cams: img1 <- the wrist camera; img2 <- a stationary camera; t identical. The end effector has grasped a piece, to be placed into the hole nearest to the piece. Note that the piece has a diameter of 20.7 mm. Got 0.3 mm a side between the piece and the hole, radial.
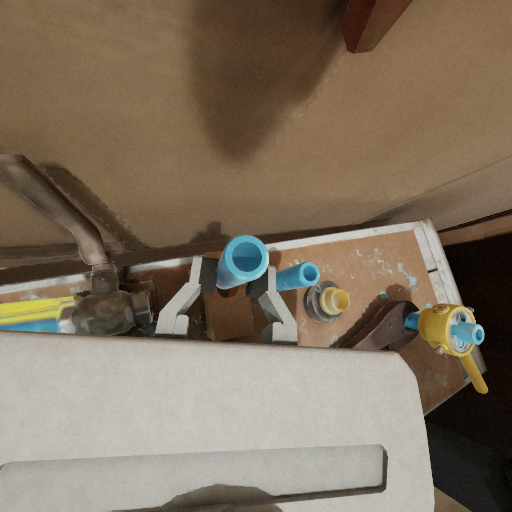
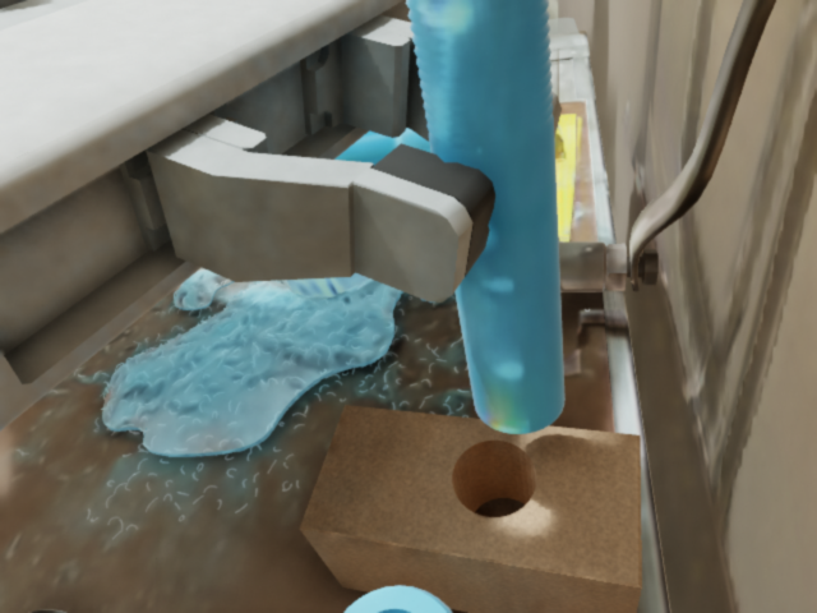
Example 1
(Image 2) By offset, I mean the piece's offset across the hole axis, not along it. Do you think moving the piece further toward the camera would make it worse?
No

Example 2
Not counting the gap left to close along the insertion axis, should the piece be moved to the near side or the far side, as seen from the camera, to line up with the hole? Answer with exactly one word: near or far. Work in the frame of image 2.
near

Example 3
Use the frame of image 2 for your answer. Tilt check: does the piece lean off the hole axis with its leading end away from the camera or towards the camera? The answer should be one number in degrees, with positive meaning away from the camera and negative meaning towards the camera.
-8

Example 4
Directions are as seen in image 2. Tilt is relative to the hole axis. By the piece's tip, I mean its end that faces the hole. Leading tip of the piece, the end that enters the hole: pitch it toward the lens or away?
Away
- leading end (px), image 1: (224, 277)
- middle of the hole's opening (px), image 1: (227, 286)
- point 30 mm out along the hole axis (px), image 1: (236, 283)
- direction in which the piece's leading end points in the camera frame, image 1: [-0.23, 0.18, 0.96]
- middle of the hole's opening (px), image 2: (493, 477)
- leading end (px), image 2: (518, 400)
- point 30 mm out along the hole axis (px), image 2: (481, 410)
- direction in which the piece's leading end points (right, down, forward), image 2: [0.18, 0.78, 0.60]
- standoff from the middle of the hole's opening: 24 mm
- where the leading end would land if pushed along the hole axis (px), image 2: (524, 452)
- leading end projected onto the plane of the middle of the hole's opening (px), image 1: (218, 280)

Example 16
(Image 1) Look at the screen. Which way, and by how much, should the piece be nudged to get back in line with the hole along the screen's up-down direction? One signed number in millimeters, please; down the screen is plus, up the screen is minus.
+6 mm

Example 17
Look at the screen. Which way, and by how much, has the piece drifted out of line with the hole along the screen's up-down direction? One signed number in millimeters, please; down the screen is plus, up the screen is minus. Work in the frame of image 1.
-6 mm

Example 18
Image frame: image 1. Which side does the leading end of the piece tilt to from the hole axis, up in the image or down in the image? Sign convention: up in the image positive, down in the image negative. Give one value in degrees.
3

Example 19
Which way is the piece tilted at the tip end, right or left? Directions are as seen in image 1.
Right

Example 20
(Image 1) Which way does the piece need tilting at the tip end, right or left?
Left
